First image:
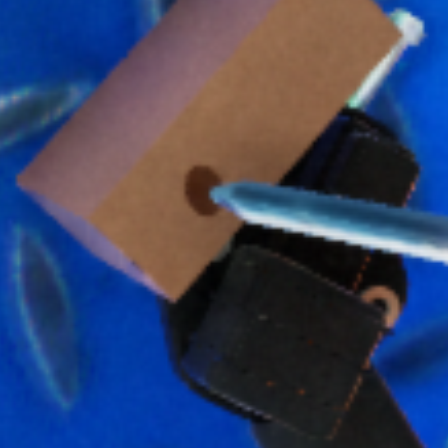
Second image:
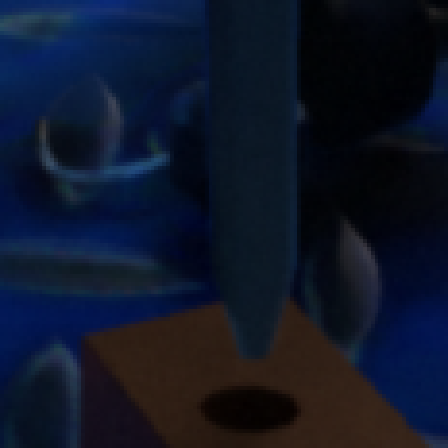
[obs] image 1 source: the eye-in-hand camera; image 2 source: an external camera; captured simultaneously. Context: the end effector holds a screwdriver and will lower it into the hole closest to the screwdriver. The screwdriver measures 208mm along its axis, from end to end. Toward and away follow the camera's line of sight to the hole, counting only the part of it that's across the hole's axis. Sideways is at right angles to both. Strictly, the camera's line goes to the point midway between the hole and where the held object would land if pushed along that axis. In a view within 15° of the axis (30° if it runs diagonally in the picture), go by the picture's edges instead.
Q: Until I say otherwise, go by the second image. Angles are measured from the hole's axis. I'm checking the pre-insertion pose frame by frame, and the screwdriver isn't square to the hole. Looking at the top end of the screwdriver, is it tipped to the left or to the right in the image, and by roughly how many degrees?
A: To the left, about 4°
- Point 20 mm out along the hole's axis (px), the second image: [262, 171]
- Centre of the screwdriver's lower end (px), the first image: [216, 194]
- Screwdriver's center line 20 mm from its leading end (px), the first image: [299, 214]
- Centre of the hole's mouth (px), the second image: [249, 408]
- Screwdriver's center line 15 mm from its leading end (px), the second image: [249, 196]
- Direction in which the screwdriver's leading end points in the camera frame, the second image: [0.05, 0.79, 0.61]
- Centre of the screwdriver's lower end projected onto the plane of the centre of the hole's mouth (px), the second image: [252, 409]
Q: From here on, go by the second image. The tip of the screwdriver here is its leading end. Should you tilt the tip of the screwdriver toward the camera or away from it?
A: toward
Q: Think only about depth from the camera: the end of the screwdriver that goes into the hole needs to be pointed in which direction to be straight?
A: Toward the camera
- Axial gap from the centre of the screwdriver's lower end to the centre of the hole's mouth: 5 mm
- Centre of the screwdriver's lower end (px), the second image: [255, 352]
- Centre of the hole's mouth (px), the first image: [204, 191]
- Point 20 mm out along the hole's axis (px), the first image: [256, 212]
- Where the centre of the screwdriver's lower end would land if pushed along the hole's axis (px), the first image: [204, 189]
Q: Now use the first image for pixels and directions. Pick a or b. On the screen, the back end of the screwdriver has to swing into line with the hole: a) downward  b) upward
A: a
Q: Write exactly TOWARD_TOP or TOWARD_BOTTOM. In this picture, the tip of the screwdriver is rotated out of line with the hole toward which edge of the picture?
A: TOWARD_BOTTOM
